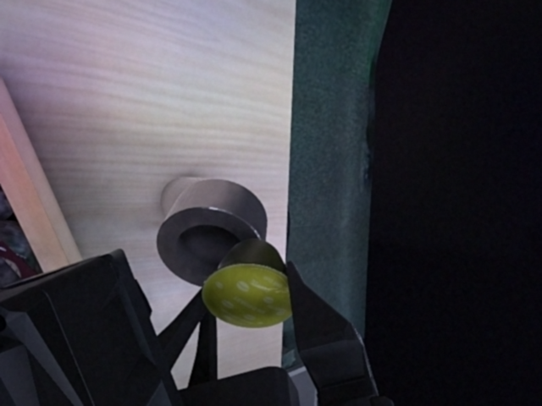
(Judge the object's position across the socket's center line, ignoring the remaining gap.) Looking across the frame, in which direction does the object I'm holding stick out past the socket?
To the right.
